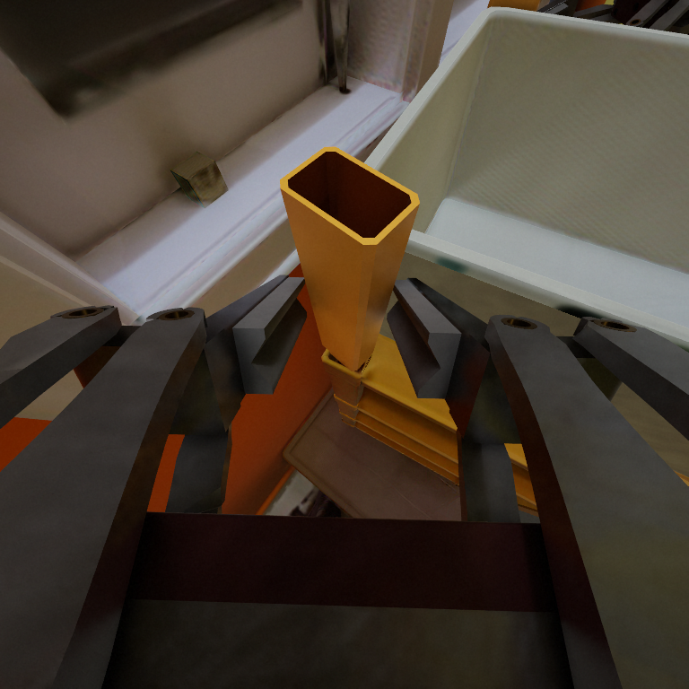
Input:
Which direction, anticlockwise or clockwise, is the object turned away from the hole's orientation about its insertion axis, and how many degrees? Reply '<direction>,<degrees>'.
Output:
clockwise,13.2
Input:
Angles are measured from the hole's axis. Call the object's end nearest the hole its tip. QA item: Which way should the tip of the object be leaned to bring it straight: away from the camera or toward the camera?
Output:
The tip should be leaned 2.5° toward the camera.
